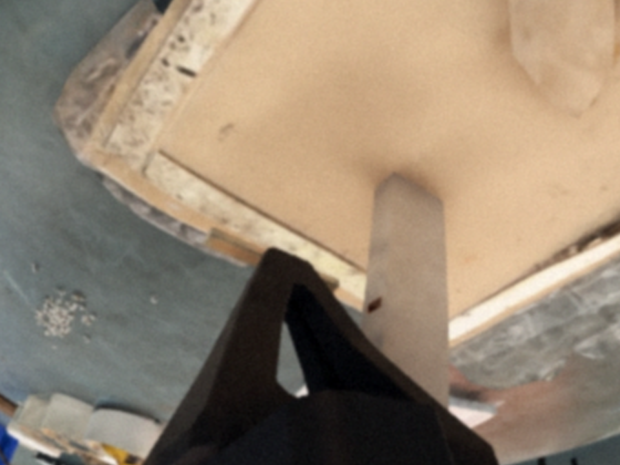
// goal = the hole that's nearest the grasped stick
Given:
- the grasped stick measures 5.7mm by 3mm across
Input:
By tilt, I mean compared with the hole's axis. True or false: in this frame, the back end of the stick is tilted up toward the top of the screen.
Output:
False

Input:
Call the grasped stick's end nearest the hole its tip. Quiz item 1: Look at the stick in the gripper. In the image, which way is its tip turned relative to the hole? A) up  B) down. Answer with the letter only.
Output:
A

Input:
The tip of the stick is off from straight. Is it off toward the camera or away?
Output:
away

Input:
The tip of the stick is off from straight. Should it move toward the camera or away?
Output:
toward
